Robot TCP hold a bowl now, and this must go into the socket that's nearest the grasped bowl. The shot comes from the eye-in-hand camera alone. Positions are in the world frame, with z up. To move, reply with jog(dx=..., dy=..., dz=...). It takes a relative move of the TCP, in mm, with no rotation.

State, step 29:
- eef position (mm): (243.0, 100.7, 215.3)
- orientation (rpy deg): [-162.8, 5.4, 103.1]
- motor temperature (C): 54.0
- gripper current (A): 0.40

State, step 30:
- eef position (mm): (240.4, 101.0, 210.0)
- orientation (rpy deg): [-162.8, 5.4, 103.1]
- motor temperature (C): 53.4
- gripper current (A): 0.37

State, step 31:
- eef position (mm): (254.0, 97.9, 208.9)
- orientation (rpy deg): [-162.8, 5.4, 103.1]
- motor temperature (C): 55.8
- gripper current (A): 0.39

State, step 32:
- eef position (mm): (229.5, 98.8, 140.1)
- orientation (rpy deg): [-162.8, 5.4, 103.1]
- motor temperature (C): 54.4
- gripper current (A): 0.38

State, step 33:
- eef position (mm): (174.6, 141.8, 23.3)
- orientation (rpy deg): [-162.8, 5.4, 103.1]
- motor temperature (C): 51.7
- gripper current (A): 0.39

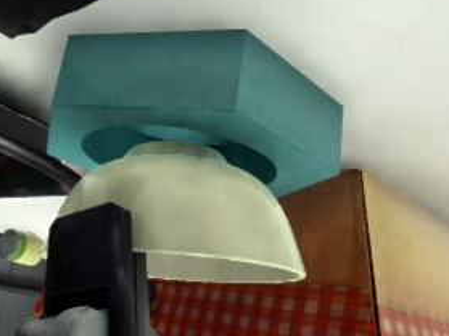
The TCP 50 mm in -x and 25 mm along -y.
jog(dx=-50.0, dy=-25.0, dz=0.0)
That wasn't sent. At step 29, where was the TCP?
(243.0, 100.7, 215.3)
